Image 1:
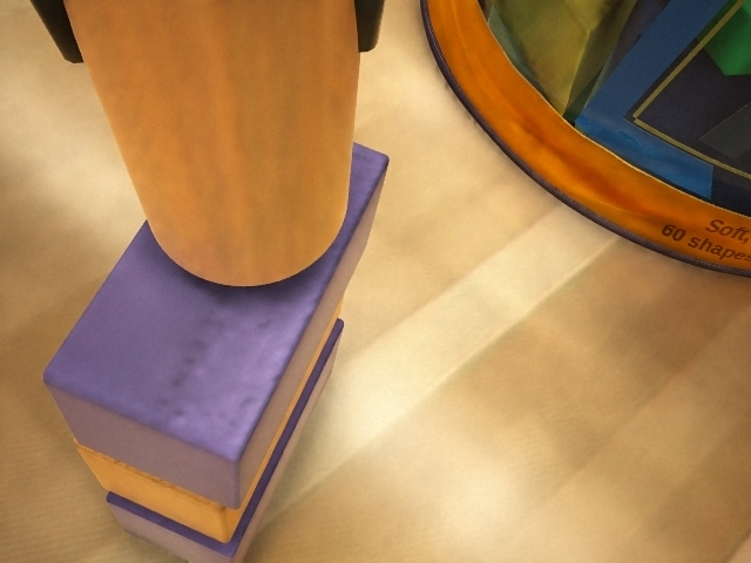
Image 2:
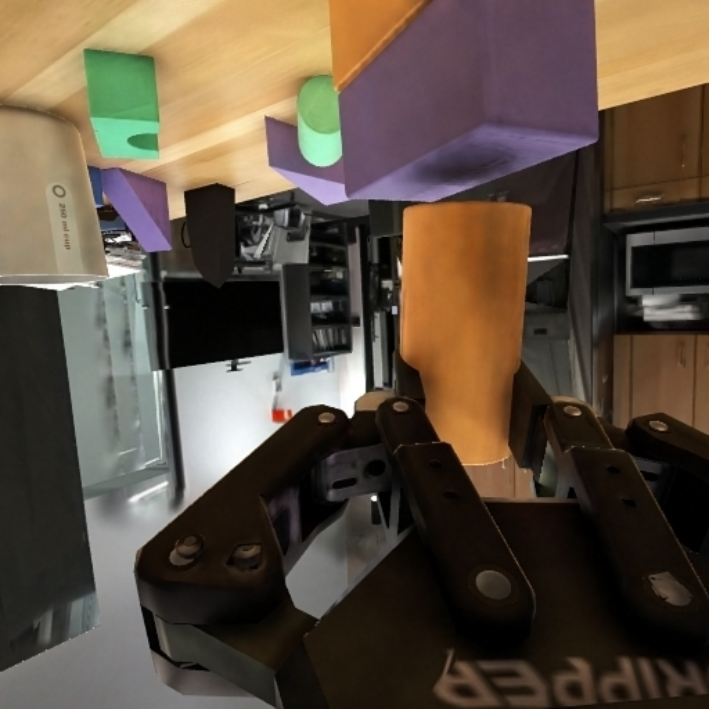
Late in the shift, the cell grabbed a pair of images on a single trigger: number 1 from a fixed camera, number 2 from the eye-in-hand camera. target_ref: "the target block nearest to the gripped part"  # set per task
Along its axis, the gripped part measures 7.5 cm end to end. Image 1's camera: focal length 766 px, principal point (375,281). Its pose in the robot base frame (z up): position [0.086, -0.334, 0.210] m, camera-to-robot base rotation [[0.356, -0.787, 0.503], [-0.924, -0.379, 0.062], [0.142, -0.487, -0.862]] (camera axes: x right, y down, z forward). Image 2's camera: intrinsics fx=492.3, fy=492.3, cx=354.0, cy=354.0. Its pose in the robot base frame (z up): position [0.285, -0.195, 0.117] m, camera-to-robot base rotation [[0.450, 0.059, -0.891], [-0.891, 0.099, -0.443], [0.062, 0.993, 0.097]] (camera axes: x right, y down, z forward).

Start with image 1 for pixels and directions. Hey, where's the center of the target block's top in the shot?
(235,251)
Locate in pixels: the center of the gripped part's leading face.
(248,195)
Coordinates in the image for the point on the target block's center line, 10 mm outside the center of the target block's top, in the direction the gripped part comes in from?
(234,223)
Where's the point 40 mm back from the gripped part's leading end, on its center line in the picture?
(227,52)
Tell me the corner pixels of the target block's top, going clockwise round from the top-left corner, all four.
(231,89), (392,154), (241,462), (36,374)
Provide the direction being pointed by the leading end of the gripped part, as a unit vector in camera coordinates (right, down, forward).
[-0.08, 0.41, 0.91]
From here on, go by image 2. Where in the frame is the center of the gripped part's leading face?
(465,208)
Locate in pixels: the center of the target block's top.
(452,175)
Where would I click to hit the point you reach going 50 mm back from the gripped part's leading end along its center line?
(457,368)
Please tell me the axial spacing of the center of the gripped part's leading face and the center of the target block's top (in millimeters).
11.5 mm
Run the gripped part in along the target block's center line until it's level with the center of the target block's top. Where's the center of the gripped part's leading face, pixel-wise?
(464,170)
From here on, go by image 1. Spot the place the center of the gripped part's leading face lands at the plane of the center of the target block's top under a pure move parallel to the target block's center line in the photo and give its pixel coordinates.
(248,228)
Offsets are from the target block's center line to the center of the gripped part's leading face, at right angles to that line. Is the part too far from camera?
Yes
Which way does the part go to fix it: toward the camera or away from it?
Toward the camera, 5.5 mm.
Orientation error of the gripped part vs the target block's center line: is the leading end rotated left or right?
right
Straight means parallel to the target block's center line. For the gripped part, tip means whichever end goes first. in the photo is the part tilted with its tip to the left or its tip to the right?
right
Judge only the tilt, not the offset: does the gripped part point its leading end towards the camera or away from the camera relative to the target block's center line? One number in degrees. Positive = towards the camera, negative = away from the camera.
-5
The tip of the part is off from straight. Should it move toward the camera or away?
toward
